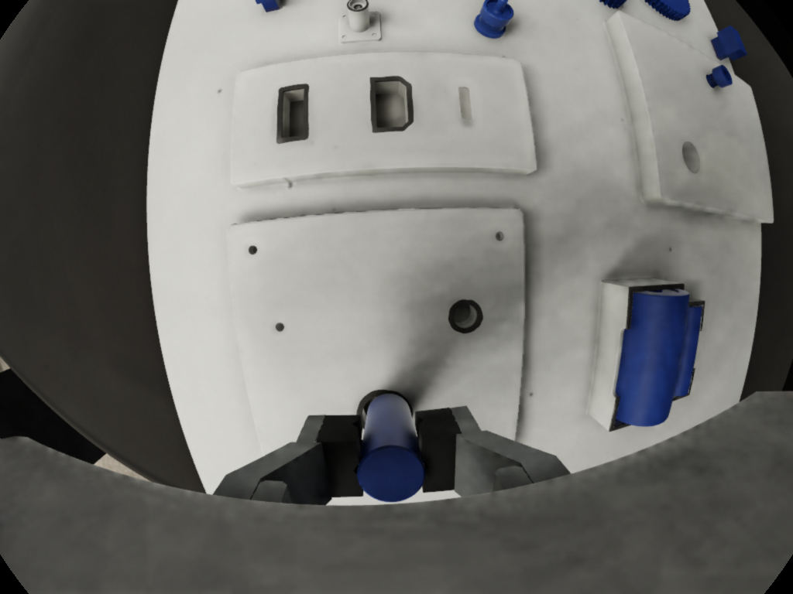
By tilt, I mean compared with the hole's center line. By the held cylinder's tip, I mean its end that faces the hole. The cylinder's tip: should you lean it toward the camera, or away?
toward

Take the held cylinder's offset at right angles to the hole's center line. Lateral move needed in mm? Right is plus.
-1.5 mm

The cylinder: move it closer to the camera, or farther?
Farther

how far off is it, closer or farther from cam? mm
closer, 2.3 mm

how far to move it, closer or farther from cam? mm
farther, 2.3 mm
